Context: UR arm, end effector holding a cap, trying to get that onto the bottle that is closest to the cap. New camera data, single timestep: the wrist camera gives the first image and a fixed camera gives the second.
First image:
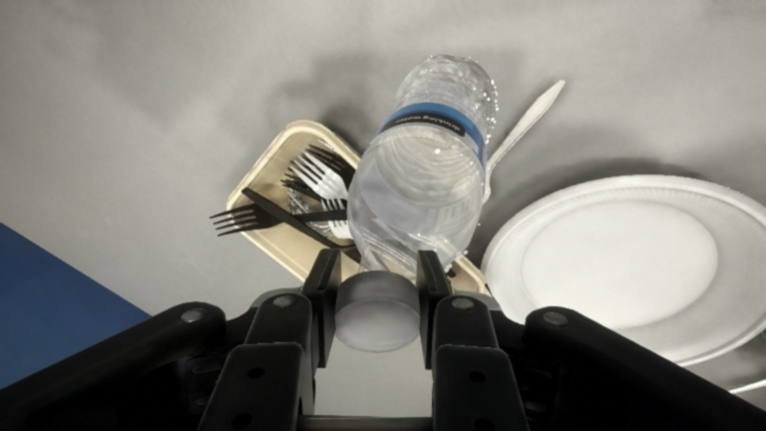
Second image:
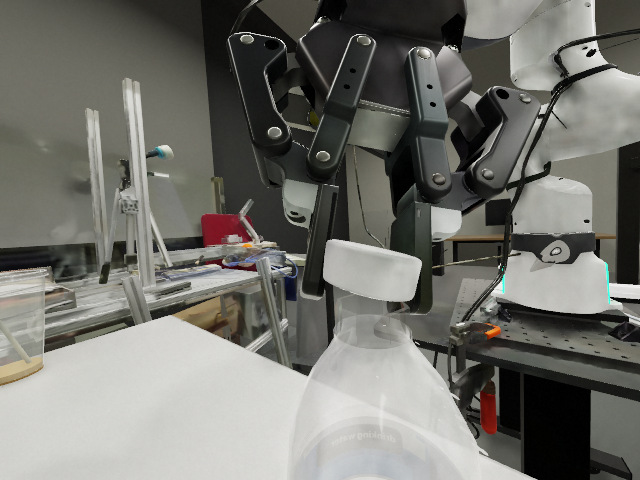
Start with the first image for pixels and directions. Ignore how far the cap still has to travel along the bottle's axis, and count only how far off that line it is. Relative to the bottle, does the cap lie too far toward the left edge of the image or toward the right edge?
It lies too far toward the left edge.

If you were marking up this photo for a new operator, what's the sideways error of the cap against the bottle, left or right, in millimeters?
Left, 1.5 mm

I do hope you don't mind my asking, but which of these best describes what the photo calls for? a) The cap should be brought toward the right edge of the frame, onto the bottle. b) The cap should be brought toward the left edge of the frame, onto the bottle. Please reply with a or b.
a

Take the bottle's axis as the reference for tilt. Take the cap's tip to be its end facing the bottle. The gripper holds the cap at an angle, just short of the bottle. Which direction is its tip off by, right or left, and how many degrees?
Left, 15 degrees

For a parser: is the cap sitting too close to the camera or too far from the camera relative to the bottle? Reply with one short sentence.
It is too far from the camera.
